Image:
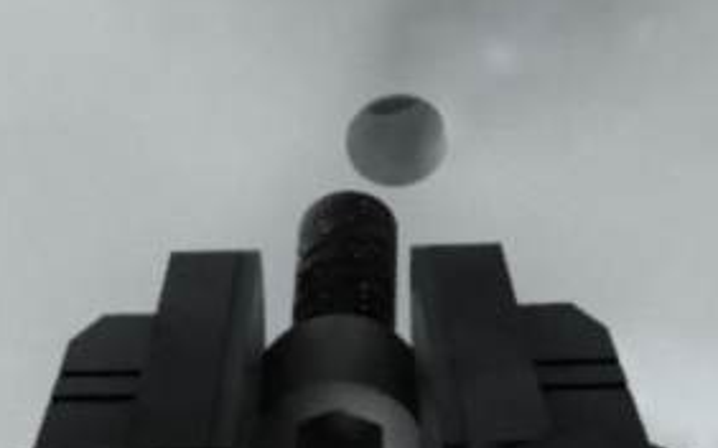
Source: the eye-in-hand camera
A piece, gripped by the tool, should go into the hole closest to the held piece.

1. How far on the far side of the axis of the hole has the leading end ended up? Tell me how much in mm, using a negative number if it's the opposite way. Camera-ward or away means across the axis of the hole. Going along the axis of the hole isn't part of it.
+1.0
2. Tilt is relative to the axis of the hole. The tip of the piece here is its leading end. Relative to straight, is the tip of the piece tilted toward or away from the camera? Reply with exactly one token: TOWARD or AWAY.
TOWARD
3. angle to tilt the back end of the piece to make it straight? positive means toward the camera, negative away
+3.9°
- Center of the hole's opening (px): (398, 141)
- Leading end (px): (348, 227)
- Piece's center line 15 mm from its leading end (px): (343, 337)
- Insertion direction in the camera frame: [-0.03, -0.52, 0.86]
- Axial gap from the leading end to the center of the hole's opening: 11.8 mm
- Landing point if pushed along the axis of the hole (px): (339, 160)
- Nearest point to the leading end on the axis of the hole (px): (410, 207)
